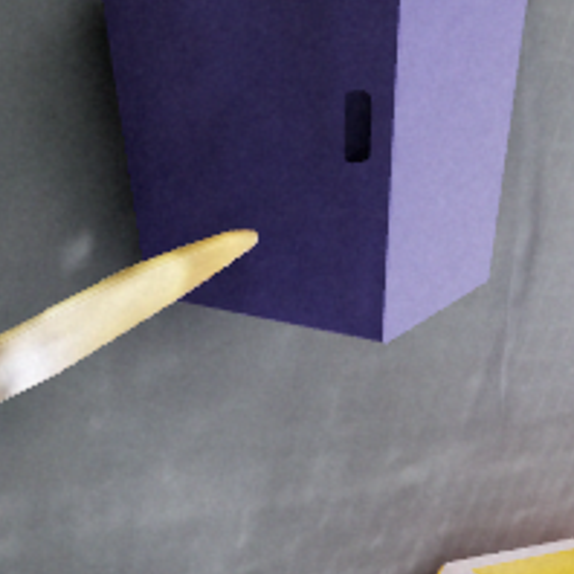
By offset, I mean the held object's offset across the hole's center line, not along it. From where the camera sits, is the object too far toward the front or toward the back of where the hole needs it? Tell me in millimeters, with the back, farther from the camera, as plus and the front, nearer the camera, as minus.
-6.1 mm
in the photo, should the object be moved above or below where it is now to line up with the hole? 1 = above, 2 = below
1
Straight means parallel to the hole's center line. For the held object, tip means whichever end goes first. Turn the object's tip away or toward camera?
away
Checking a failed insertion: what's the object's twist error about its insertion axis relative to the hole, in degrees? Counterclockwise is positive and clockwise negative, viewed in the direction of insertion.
-23.5°
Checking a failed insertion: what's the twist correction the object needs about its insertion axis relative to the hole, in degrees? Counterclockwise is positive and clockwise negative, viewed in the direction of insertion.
23.5°
